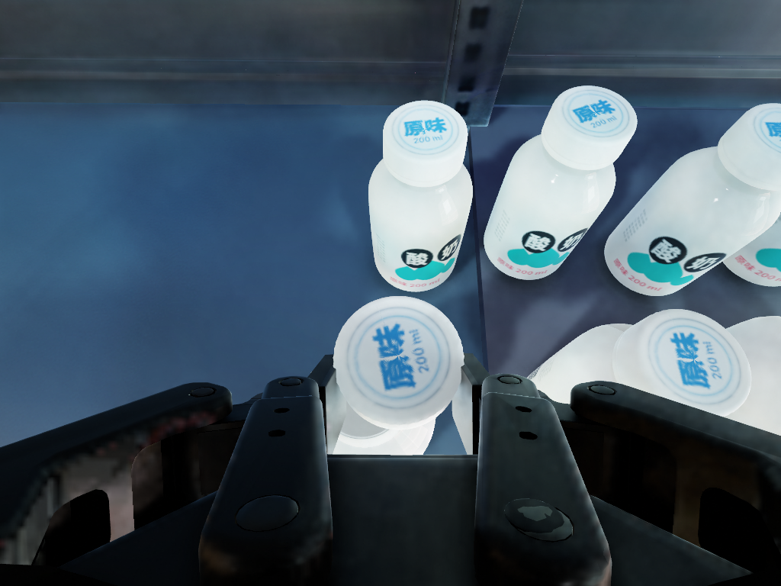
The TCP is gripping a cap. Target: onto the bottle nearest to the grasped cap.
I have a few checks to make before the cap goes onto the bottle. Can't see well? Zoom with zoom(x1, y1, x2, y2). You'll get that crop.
zoom(220, 240, 540, 560)
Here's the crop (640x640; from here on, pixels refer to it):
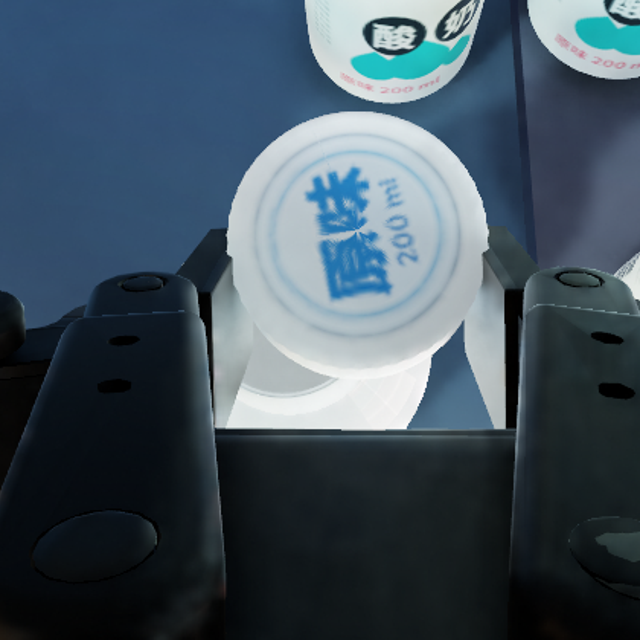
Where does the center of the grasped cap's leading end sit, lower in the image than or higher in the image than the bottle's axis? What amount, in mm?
6 mm higher
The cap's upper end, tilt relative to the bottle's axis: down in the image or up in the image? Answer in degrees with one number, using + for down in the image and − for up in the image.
2
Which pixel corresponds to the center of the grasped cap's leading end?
(357, 254)
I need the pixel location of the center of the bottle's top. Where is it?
(285, 301)
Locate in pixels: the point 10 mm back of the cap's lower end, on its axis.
(357, 240)
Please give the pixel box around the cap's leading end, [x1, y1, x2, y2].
[238, 141, 477, 379]
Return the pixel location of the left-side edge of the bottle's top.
(189, 302)
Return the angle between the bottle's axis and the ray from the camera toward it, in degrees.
11
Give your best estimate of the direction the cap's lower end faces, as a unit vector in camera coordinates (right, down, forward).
[0.02, 0.38, 0.93]
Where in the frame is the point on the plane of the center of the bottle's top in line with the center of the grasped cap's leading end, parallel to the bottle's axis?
(357, 265)
